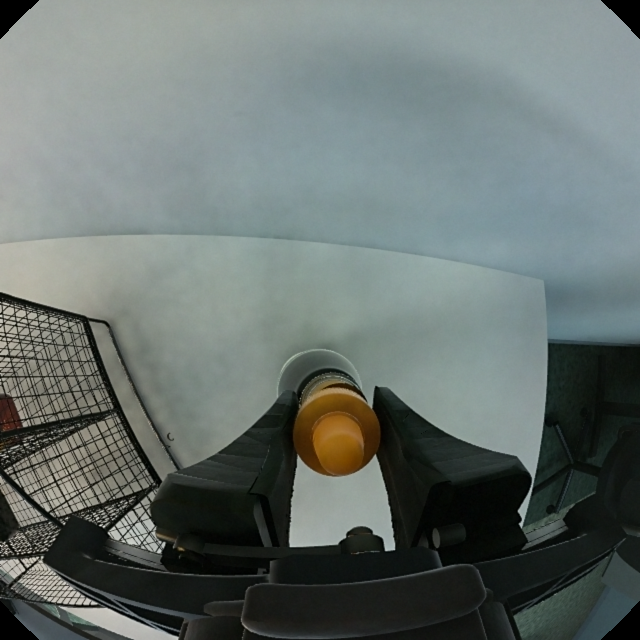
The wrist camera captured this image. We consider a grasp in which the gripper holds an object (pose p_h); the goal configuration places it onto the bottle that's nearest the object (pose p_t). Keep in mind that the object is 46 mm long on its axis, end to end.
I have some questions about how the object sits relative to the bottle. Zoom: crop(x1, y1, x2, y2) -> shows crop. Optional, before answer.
crop(280, 360, 430, 510)
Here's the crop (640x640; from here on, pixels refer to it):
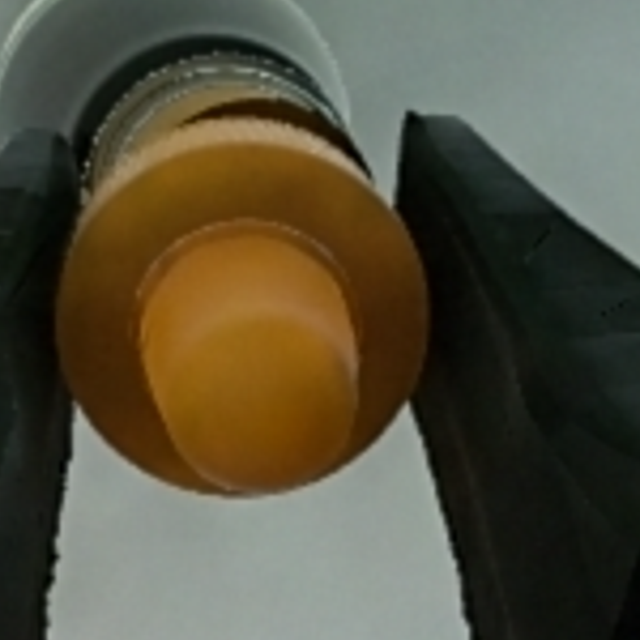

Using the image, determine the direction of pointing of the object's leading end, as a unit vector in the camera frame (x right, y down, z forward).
[0.01, 0.17, 0.98]

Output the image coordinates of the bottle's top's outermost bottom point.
[253, 348]

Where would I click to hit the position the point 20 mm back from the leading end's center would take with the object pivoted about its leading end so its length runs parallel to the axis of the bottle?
[279, 344]

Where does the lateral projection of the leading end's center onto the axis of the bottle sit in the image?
[266, 237]

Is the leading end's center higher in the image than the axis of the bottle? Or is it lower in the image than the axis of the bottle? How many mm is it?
4 mm lower

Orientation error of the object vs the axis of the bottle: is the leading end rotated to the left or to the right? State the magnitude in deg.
7.3 deg right

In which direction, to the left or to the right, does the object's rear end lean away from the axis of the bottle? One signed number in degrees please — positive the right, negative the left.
-7.3

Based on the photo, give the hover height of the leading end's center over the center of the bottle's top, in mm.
6

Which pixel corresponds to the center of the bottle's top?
[254, 224]

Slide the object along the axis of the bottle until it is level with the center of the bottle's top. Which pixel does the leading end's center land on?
[224, 269]

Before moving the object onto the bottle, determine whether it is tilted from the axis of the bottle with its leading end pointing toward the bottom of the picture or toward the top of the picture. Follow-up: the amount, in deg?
3.5 deg down

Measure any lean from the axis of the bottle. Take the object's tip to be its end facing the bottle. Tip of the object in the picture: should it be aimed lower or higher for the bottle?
higher

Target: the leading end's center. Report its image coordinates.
[235, 284]
